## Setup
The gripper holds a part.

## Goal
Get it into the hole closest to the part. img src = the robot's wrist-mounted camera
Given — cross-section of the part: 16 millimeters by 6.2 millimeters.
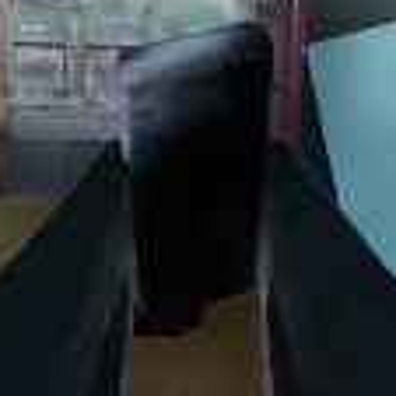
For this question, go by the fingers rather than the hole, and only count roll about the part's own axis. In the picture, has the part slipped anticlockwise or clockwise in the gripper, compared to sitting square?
anticlockwise
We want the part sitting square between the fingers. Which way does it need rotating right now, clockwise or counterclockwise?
It needs rotating clockwise, by 18.5°.
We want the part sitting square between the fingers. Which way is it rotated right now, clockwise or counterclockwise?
Right now it's rotated counterclockwise, by 18.5°.
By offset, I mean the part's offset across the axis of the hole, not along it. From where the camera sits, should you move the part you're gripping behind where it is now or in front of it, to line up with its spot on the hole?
Behind
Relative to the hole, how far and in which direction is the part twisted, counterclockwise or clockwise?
It's twisted 19.4° counterclockwise.
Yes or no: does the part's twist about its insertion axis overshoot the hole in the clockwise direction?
No
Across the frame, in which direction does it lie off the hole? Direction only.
right
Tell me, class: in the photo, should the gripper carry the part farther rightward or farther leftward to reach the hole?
It should carry it farther leftward.
